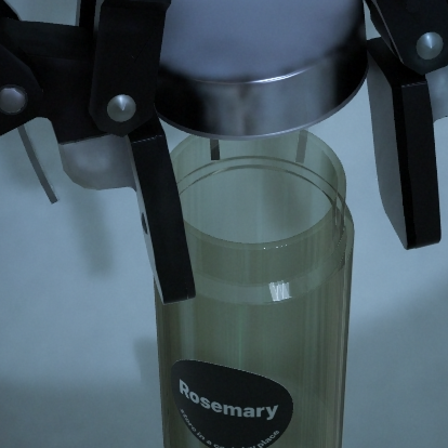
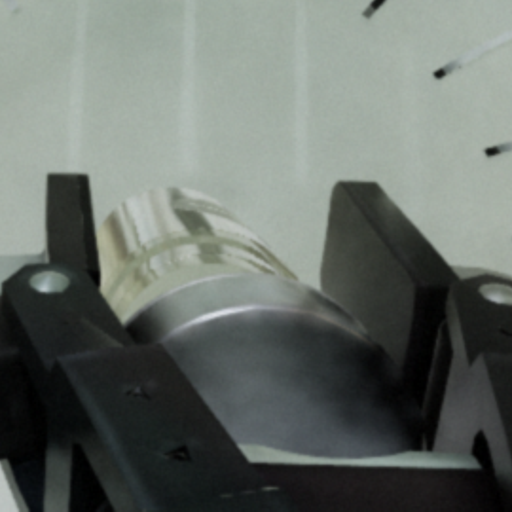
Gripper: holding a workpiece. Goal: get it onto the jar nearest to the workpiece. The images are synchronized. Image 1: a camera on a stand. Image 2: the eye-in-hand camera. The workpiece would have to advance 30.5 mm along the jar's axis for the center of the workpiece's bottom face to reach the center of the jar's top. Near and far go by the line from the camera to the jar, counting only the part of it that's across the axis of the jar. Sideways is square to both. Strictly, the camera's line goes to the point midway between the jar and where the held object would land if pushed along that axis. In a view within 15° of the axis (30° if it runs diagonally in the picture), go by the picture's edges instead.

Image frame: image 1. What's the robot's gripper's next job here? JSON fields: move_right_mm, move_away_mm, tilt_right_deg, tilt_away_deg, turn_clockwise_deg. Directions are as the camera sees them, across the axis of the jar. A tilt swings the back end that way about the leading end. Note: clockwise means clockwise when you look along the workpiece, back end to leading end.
{"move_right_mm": -0.3, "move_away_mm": 0.5, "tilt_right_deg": 6, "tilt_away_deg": -5, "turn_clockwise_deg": 0}
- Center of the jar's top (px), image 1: [252, 180]
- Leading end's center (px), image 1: [254, 69]
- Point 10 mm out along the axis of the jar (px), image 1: [252, 145]
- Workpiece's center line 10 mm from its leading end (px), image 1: [248, 27]
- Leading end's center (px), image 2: [237, 419]
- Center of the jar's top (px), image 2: [212, 362]
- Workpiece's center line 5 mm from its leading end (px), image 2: [245, 435]
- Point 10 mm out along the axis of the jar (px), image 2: [219, 380]
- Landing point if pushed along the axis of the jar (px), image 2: [211, 359]
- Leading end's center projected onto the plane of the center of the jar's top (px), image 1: [254, 182]
